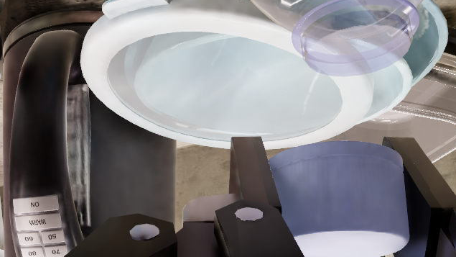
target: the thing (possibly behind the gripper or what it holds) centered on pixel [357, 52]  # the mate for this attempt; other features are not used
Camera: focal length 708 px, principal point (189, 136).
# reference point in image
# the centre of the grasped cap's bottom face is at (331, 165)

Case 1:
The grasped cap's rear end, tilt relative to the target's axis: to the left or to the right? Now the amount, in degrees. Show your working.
Leading end at (331, 165)
10 mm back along its center line: (335, 209)
If it were straight, that would be at (337, 208)
The difference has a component of 2.5 px to the left
At about 4.7 px/mm, that's 2.5 / 4.7 = 0.5 mm
Its rear end leans asin(0.5 / 10) = 3° that way, so its leading end points to the right
=> Left, 3°
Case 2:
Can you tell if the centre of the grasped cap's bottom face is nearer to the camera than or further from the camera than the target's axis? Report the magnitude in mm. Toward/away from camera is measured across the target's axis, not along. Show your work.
Leading end at (331, 165), target at (357, 52)
Gap along the axis ≈ 29.7 mm
Pushed straight on, it lands at (316, 48)
Its miss has a component of 10.7 px nearer to the camera
Scale that way ≈ 2.0 px/mm
Offset = 10.7 / 2.0 = 5.4 mm
=> Nearer, 5.4 mm
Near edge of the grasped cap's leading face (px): (326, 140)
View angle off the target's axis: 62°
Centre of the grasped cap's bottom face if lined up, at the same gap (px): (376, 167)
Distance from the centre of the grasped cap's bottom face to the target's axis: 10.9 mm
